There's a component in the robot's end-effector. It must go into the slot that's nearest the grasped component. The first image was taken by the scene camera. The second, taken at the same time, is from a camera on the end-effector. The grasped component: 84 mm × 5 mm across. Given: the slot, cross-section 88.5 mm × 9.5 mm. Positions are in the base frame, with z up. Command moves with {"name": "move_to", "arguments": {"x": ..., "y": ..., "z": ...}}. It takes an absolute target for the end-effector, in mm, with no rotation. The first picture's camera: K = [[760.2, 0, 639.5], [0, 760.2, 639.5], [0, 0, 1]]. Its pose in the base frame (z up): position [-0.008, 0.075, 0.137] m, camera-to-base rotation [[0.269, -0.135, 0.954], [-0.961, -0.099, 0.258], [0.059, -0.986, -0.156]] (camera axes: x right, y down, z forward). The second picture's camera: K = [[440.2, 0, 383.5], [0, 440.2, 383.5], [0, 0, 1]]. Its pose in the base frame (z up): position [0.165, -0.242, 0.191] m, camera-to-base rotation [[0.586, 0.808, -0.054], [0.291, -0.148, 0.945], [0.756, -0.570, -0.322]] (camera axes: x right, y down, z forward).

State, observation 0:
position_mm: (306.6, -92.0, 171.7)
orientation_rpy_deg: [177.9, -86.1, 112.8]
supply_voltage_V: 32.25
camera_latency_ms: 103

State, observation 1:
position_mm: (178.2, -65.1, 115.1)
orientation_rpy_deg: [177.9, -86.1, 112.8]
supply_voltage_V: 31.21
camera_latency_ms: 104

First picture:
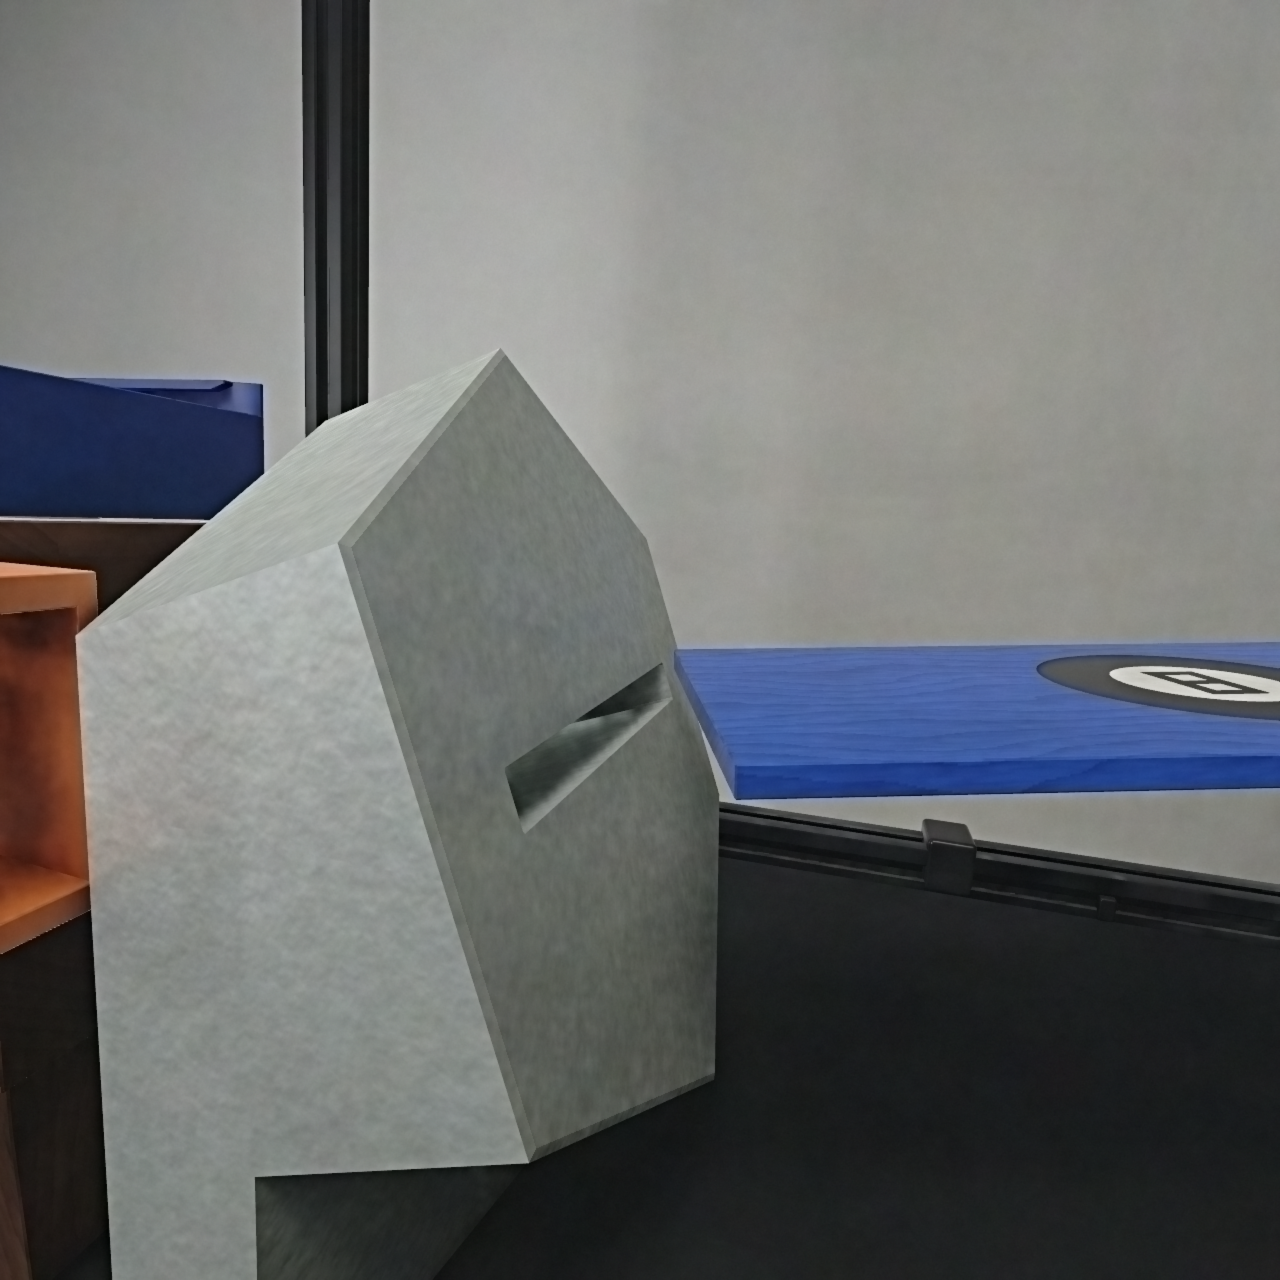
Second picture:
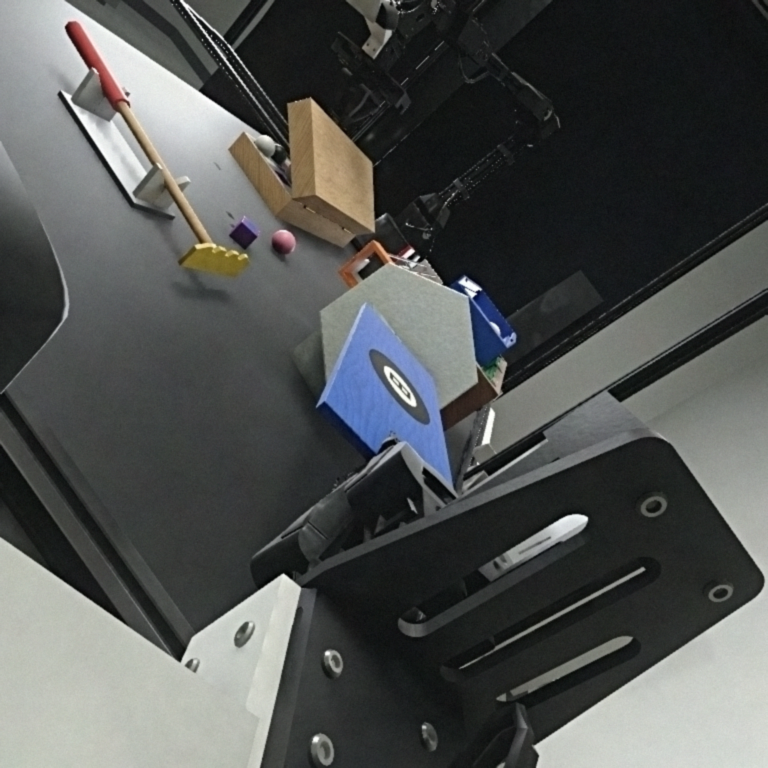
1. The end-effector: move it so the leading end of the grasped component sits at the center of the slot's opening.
{"name": "move_to", "arguments": {"x": 178.0, "y": -49.6, "z": 109.2}}
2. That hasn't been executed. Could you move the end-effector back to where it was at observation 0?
{"name": "move_to", "arguments": {"x": 306.6, "y": -92.0, "z": 171.7}}
